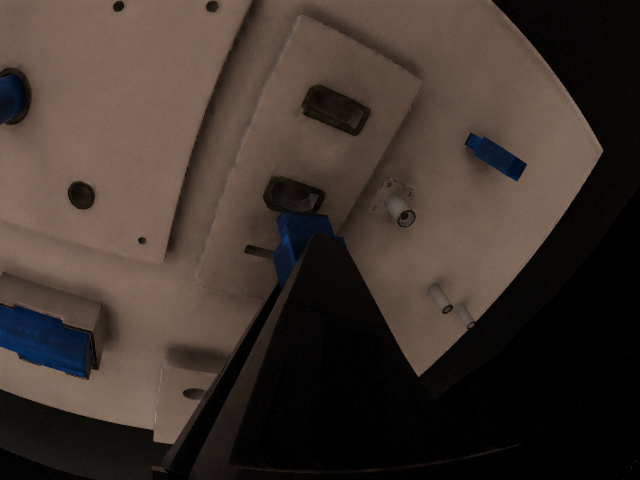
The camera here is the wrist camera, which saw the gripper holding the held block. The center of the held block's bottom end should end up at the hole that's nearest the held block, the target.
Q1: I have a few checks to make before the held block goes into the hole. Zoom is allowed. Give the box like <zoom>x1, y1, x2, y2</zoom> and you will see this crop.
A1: <zoom>250, 160, 350, 260</zoom>
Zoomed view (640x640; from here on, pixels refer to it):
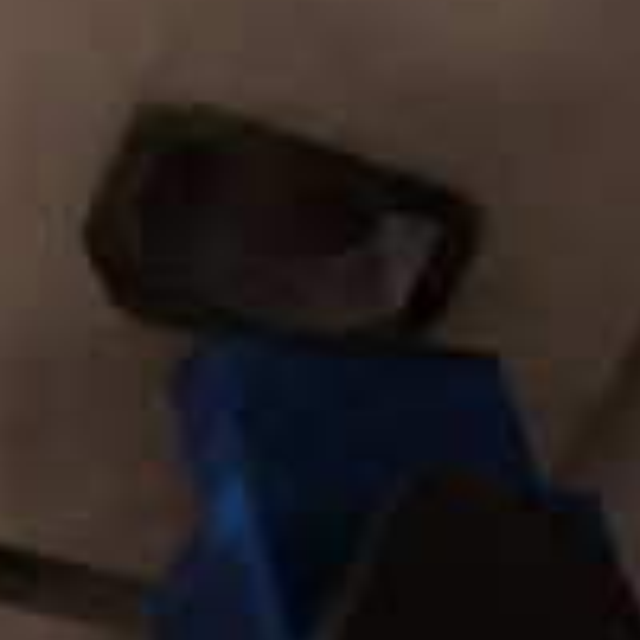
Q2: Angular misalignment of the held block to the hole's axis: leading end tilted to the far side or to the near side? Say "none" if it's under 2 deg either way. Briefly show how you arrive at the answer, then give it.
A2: If it were straight, the held block would be seen about 34° from end-on
It's seen about 56° from end-on
Its tail end leans 56 - 34 = 22° to the far side, so its leading end points to the near side
Answer: near side
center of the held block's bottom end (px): (321, 386)
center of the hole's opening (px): (275, 251)
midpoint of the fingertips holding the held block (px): (404, 582)
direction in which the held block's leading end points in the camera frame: [-0.28, -0.83, 0.49]
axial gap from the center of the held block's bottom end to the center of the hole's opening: 14.5 mm
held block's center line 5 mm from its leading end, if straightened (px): (337, 439)
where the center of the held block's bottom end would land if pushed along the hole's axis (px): (280, 255)
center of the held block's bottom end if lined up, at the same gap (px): (315, 383)
